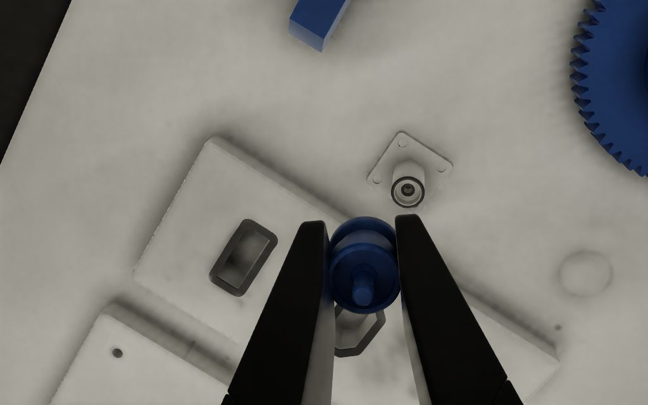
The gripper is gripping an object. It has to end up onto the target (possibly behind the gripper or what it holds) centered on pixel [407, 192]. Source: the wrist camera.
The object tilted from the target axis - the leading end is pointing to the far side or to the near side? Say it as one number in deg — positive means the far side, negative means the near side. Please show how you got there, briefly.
If it were straight, the object would be seen about 25° from end-on
It's seen about 19° from end-on
Its tail end leans 25 - 19 = 6° to the near side, so its leading end points to the far side
Answer: 6
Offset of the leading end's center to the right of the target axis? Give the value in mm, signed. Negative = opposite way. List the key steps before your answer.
Leading end at (365, 250), target at (407, 192)
Gap along the axis ≈ 40.5 mm
Pushed straight on, it lands at (378, 183)
Its miss has a component of 30.6 px left
Scale that way ≈ 4.02 px/mm
Offset = 30.6 / 4.02 = 7.6 mm
Answer: -7.6
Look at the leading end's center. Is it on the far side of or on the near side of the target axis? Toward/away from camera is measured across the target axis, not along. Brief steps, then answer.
Leading end at (365, 250), target at (407, 192)
Gap along the axis ≈ 40.5 mm
Pushed straight on, it lands at (378, 183)
Its miss has a component of 5.6 px to the near side
Scale that way ≈ 3.78 px/mm
Offset = 5.6 / 3.78 = 1.5 mm
Answer: Near side
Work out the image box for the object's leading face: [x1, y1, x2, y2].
[328, 215, 402, 285]
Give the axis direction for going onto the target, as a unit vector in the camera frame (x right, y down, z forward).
[0.14, -0.35, 0.93]
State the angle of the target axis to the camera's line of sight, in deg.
19 degrees
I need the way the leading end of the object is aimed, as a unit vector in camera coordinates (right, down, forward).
[0.07, -0.26, 0.96]
